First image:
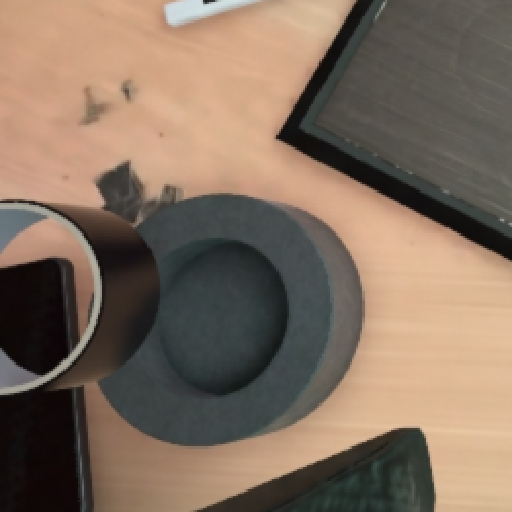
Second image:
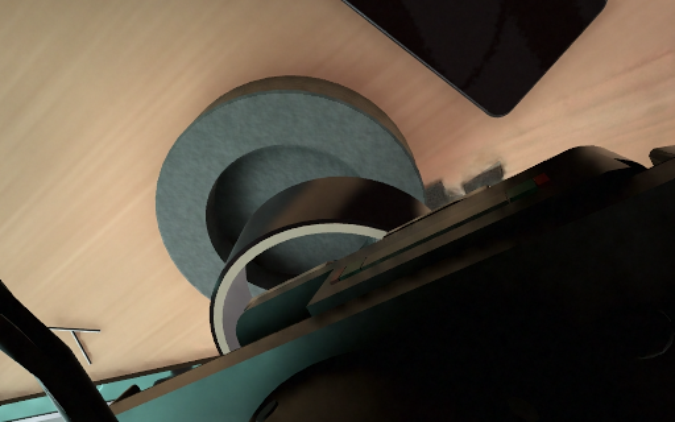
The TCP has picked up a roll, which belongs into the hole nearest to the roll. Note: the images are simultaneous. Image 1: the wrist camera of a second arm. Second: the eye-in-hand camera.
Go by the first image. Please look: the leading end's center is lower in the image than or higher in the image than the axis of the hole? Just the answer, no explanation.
Higher
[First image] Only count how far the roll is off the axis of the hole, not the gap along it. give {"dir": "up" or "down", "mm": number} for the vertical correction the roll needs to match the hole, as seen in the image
{"dir": "down", "mm": 10.6}
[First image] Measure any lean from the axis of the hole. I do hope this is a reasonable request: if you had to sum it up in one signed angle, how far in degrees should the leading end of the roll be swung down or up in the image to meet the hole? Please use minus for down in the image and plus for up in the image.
-2.9°
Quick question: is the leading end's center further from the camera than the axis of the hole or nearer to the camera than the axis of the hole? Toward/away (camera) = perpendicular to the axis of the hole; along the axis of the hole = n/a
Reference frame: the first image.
Further
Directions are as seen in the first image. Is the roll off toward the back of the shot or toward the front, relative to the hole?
Toward the back
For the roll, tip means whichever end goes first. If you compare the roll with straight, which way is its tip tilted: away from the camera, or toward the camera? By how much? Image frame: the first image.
Away from the camera, 2.2 degrees
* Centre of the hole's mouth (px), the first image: [209, 317]
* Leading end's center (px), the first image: [68, 295]
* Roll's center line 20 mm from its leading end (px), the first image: [27, 296]
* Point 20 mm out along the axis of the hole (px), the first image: [179, 317]
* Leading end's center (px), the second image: [344, 279]
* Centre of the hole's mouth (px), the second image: [292, 226]
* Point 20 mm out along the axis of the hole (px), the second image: [288, 248]
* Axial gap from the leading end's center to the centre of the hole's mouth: 55.2 mm
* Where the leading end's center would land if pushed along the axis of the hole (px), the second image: [344, 210]
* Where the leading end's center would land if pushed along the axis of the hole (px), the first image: [165, 297]
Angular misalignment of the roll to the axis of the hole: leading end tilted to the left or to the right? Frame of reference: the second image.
Right
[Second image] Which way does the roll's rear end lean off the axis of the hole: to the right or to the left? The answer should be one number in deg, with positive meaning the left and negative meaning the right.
3.6
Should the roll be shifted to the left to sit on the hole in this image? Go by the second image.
Yes
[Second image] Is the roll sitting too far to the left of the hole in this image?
No
